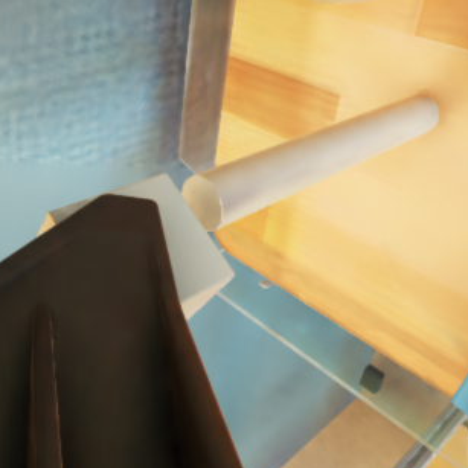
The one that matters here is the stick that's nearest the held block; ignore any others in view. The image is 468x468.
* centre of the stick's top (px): (200, 204)
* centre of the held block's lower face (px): (174, 252)
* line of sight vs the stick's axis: 50°
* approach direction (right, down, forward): [0.73, -0.28, 0.62]
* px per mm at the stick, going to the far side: 2.5

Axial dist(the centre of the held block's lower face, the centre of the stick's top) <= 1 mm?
no
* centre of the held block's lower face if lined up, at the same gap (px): (156, 222)
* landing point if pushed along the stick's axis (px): (218, 231)

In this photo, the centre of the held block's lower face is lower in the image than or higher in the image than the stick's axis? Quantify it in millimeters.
8.1 mm lower

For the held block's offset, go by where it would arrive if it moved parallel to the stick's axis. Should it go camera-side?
No.

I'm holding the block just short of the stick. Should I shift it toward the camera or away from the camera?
I should shift it away from the camera.

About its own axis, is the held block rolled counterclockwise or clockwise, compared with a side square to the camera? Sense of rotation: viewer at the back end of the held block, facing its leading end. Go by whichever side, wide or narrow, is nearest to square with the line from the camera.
counterclockwise
